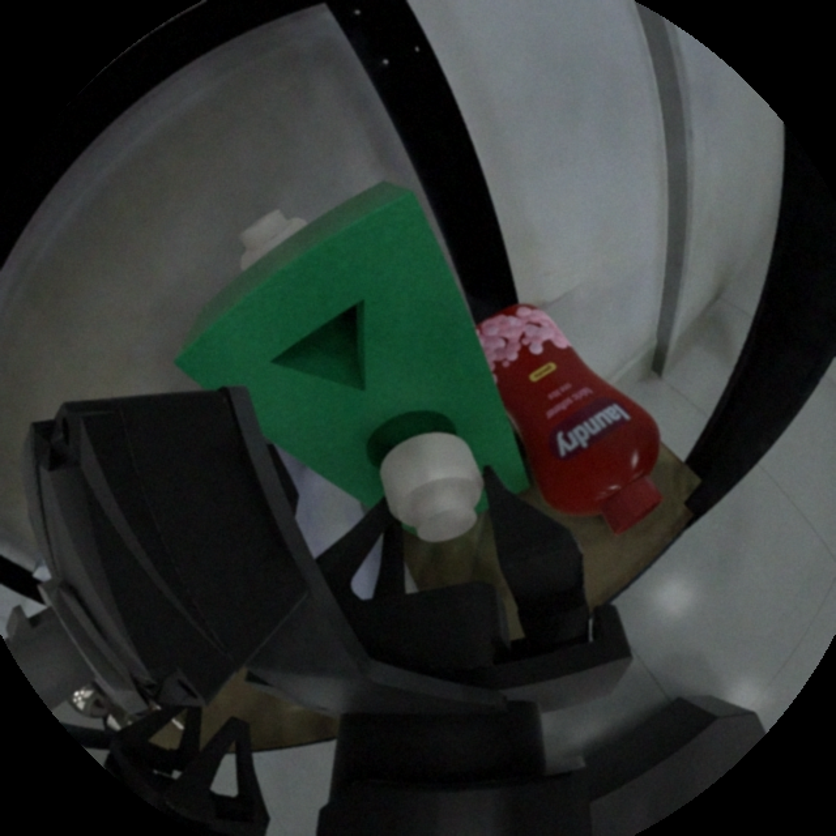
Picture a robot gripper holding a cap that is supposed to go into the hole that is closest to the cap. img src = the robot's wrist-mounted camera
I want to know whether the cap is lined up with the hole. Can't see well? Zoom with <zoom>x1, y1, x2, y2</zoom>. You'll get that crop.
<zoom>330, 380, 530, 580</zoom>
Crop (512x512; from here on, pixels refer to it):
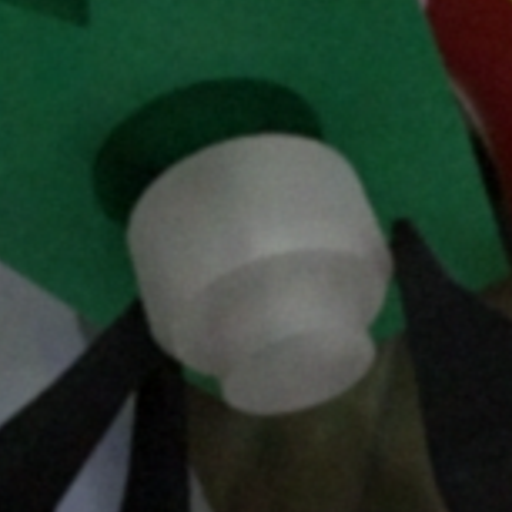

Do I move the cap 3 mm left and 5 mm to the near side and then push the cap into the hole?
No. Tilt the cap's back end 5° to the far side, pivoting on its leading end. Then make that move, and slide it straight in.

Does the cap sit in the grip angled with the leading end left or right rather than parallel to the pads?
left
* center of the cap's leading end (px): (247, 224)
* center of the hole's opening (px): (210, 167)
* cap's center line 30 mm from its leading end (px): (293, 358)
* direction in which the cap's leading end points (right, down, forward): [-0.24, -0.65, 0.72]
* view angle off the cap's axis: 53°

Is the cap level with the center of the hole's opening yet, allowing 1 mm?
no
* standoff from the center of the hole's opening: 12 mm
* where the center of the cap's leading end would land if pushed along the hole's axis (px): (229, 176)
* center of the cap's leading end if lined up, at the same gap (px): (228, 216)
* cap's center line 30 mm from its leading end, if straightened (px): (300, 362)
